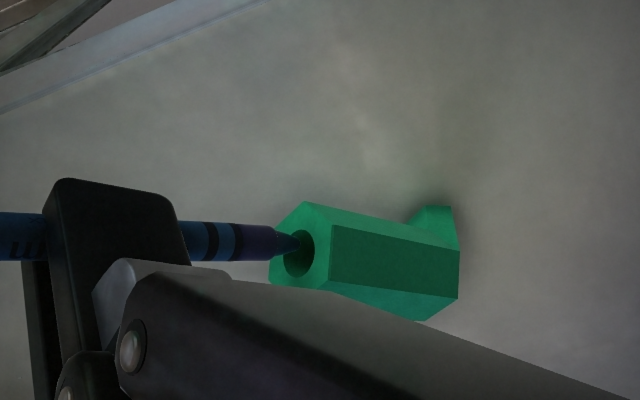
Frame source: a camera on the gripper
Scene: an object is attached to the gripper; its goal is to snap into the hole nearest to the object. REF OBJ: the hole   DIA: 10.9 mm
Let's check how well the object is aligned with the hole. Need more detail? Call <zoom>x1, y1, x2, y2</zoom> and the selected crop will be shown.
<zoom>190, 140, 360, 310</zoom>
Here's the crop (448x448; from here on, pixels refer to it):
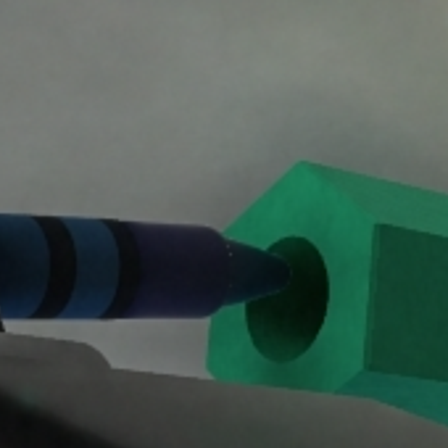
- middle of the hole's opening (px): x=286, y=299
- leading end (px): x=285, y=273
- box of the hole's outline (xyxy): [245, 235, 328, 363]
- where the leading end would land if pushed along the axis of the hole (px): x=291, y=275
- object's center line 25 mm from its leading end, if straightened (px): x=36, y=229
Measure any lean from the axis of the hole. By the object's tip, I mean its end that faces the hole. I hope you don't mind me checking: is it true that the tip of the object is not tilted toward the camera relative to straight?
Yes
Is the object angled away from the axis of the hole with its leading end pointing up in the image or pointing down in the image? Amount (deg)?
up, 6.5 degrees
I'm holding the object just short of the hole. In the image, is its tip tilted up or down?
Up
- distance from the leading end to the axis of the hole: 2.1 mm
